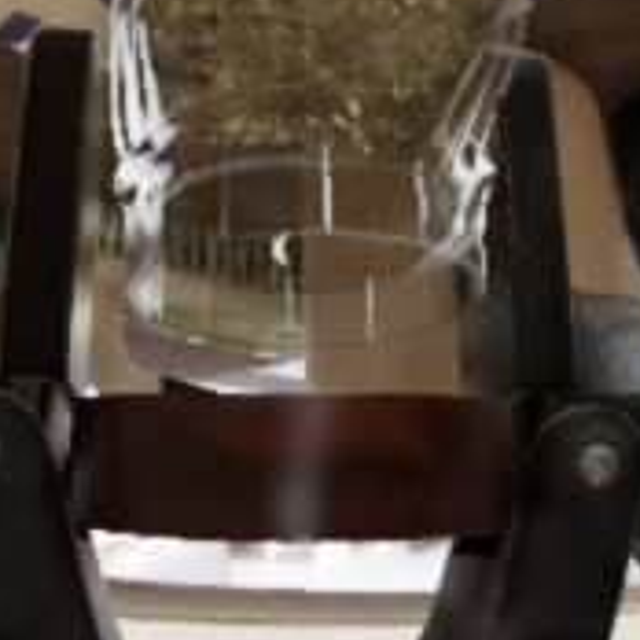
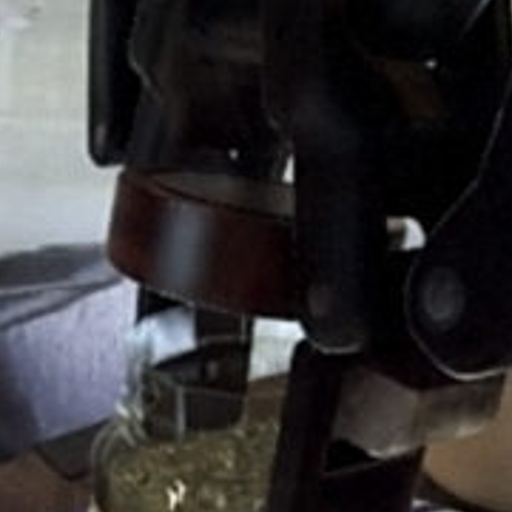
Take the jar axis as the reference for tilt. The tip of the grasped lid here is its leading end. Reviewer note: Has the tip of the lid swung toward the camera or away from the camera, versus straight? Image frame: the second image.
The tip has swung 5° toward the camera.

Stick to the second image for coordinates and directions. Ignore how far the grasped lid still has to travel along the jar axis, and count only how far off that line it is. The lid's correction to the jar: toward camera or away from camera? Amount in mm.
Away from camera, 1.8 mm.

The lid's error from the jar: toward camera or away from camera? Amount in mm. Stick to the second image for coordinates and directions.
Toward camera, 1.8 mm.

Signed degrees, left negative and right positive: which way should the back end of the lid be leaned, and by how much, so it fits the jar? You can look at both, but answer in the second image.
-9°

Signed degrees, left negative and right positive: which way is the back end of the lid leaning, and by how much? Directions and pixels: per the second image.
+9°
